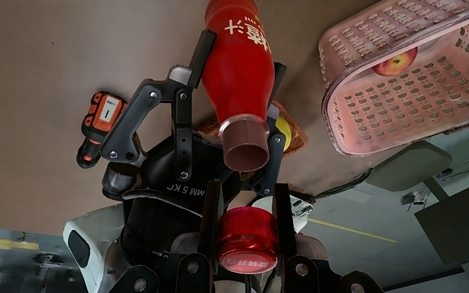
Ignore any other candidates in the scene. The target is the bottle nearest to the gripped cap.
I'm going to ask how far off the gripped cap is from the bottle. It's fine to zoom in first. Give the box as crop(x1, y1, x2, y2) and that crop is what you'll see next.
crop(170, 103, 360, 293)
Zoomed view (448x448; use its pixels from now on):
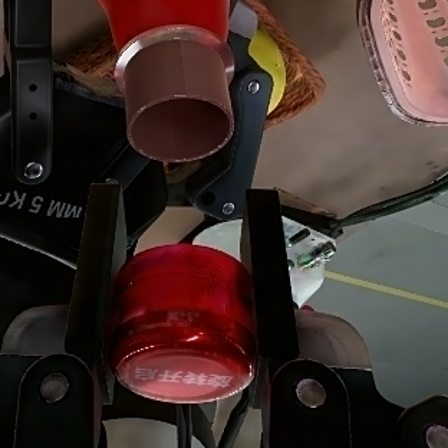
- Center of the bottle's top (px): (180, 131)
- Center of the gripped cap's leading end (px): (183, 283)
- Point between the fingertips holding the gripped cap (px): (183, 219)
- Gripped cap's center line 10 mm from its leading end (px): (183, 329)
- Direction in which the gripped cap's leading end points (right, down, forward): [0.04, -0.66, 0.75]
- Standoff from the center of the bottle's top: 28 mm
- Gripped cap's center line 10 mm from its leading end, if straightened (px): (187, 332)
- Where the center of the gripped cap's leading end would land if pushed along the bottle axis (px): (172, 170)

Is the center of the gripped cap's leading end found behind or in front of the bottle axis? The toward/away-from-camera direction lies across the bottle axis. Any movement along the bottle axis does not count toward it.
Behind

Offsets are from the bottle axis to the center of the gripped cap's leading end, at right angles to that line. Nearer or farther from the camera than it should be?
farther

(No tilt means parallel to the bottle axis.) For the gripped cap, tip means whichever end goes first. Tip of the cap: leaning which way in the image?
Right

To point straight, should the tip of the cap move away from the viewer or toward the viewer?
toward

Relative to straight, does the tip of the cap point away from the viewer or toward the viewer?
away
